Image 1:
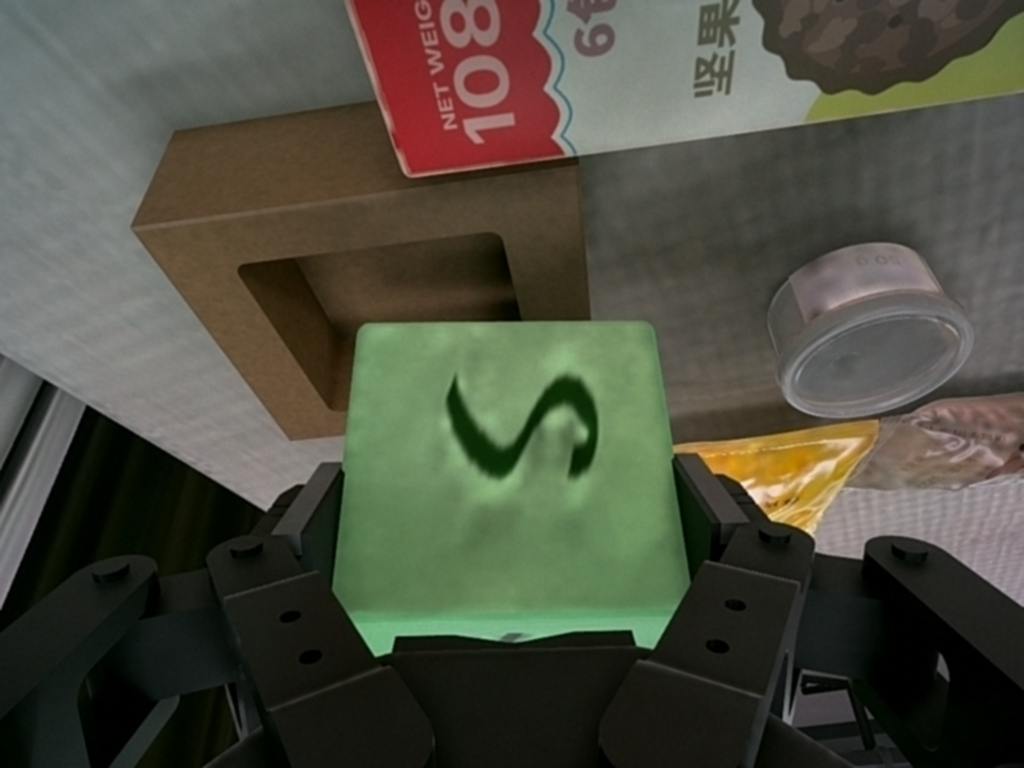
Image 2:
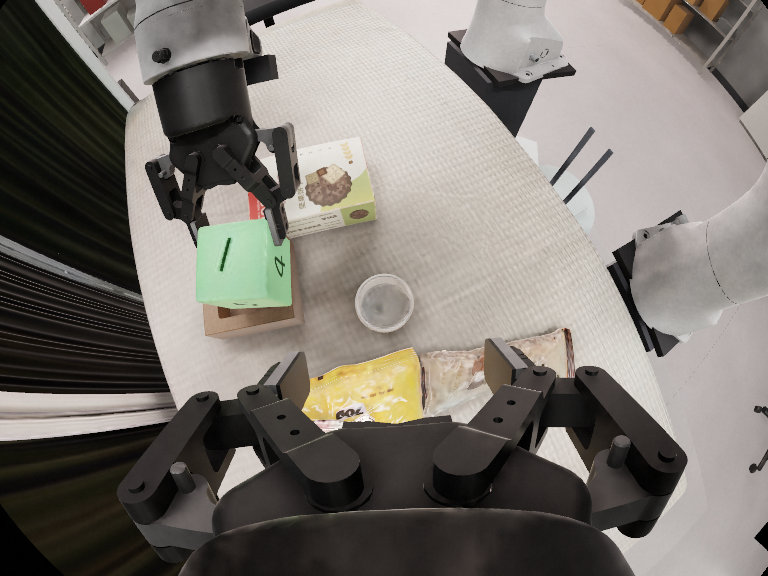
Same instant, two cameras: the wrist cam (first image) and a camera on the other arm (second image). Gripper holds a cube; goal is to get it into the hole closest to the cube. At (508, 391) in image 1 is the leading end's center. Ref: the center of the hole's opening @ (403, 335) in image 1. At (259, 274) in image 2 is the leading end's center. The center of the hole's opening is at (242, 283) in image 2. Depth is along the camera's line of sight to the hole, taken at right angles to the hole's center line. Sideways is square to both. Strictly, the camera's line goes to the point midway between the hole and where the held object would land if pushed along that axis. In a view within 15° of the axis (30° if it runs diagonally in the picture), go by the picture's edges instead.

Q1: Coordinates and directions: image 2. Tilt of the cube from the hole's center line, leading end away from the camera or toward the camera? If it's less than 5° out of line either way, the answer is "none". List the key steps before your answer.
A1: Leading end at (259, 274)
50 mm back along its center line: (238, 264)
If it were straight, that would be at (238, 259)
The difference has a component of 2.2 px toward the camera
At about 0.91 px/mm, that's 2.2 / 0.91 = 2.4 mm
Its rear end leans asin(2.4 / 50) = 3° that way, so its leading end points away from the camera
Answer: none

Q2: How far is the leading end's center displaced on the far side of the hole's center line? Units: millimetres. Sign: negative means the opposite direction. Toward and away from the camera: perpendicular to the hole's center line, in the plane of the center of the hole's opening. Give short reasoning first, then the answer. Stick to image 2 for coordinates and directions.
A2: Image 2: leading end at (259, 274), hole at (242, 283)
Image 1: leading end at (508, 391), hole at (403, 335)
Let g be the gap along the axis, d the offset away from image 2's camera, and s the offset downward in image 2
s ≈ -18.3 mm
In image 2 it looks -11.0 mm out along the axis: 0.5 g + 0.86 d + 0.04 s = -11.0
In image 1 it looks 12.9 mm out along the axis: 0.76 g - 0.26 d + 0.6 s = 12.9
Solving: g = 22.8 mm, d = -25.2 mm
Answer: -25.2

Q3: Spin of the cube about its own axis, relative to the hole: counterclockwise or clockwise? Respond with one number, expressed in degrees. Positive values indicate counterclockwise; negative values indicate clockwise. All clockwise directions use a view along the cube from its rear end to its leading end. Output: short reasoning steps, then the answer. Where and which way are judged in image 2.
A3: Across its leading end, its midline runs from (259, 307) to (260, 243)
Matched to the hole, that would run from (264, 306) to (255, 243)
So it's rolled about 9° clockwise
Answer: -9
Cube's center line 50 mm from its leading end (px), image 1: (512, 568)
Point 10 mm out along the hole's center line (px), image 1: (400, 361)
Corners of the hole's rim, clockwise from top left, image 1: (233, 265), (506, 229), (537, 390), (326, 413)
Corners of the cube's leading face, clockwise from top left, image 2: (231, 246), (291, 239), (292, 305), (229, 308)
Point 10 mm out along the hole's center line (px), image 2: (238, 281)
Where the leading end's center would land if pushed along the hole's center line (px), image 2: (267, 280)
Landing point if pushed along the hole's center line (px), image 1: (506, 330)

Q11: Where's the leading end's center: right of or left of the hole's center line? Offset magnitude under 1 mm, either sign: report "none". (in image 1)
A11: Right

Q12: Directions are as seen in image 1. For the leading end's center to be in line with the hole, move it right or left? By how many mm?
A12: Left, 30.9 mm
